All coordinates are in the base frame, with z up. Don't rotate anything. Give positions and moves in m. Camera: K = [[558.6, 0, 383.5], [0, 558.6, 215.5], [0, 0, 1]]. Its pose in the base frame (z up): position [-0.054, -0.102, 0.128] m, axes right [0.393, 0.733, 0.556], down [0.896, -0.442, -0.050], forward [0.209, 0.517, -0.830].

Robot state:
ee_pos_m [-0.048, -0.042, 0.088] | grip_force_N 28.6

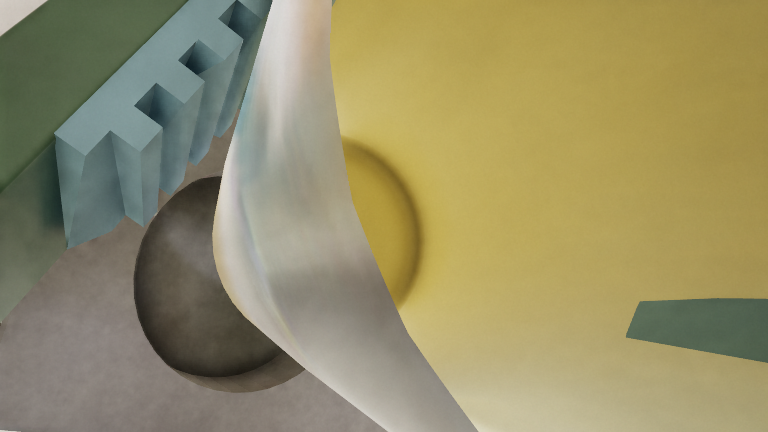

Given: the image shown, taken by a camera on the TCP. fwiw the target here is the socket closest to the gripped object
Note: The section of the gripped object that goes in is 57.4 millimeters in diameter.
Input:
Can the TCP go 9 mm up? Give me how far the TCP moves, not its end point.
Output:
[0.000, 0.000, 0.009]

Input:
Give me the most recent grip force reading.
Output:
28.6 N

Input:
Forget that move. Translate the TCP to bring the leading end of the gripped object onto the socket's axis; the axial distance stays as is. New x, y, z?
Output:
[-0.046, -0.061, 0.088]
